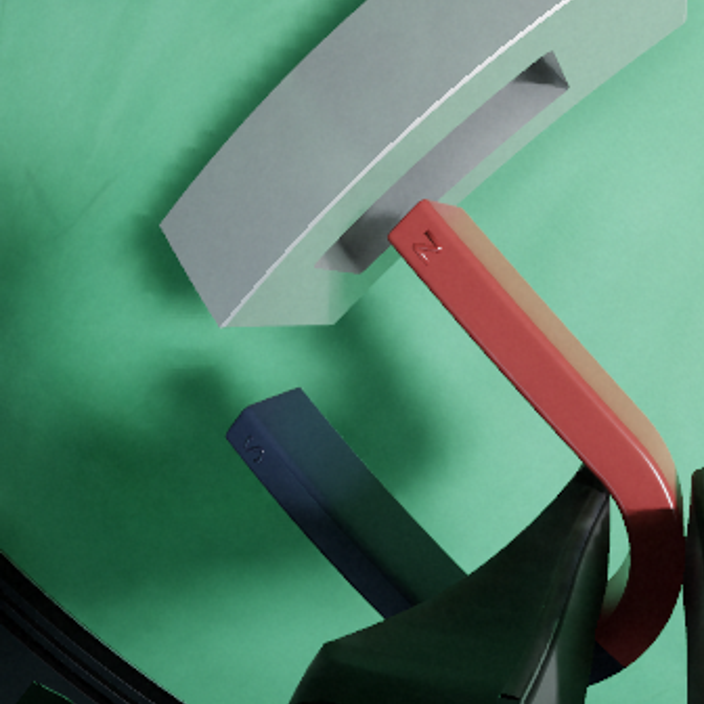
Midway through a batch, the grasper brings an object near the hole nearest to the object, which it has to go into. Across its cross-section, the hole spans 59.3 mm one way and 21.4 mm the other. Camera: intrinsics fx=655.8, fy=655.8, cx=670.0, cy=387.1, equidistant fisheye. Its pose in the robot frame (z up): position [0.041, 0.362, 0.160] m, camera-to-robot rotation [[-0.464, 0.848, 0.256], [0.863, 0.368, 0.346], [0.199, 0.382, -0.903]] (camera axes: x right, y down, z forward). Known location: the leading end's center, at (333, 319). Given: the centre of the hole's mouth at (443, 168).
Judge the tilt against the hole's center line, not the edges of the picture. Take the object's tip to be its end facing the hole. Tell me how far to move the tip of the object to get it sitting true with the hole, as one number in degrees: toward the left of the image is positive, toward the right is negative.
-2°
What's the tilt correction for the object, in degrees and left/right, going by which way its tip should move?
2° right
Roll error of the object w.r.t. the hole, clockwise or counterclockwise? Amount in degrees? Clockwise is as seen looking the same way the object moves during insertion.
counterclockwise, 3°
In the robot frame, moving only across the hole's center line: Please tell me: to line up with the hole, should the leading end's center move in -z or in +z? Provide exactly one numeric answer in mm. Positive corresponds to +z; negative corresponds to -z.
-13.1
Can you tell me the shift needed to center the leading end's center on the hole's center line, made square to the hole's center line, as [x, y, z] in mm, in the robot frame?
[-25.9, 16.7, -13.1]
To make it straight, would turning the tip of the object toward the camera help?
No
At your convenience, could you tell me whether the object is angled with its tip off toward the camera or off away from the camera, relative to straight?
Toward
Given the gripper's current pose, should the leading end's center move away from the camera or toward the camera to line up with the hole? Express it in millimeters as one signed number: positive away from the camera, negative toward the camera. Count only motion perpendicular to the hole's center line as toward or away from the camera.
4.7
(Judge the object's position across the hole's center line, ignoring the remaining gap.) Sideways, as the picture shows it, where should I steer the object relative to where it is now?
Further right
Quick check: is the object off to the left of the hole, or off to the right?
It's off to the left.
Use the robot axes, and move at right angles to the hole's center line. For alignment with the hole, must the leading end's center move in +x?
no
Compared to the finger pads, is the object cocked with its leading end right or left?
left
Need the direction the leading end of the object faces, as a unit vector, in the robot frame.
[-0.36, -0.89, -0.29]
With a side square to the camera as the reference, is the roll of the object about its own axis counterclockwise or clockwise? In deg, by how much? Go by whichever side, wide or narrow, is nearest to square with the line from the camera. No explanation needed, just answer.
counterclockwise, 26°
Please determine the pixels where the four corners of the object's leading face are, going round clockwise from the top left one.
(421, 196), (462, 206), (276, 410), (219, 434)
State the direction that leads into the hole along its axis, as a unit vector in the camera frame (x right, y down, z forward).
[-0.64, -0.77, -0.07]
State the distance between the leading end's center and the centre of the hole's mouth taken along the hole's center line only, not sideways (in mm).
11.7 mm
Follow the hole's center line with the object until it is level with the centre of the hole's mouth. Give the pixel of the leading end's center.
(300, 271)
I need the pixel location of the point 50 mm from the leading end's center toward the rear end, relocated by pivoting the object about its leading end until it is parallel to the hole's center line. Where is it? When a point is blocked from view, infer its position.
(508, 537)
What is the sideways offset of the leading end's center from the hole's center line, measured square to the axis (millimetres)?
33.5 mm
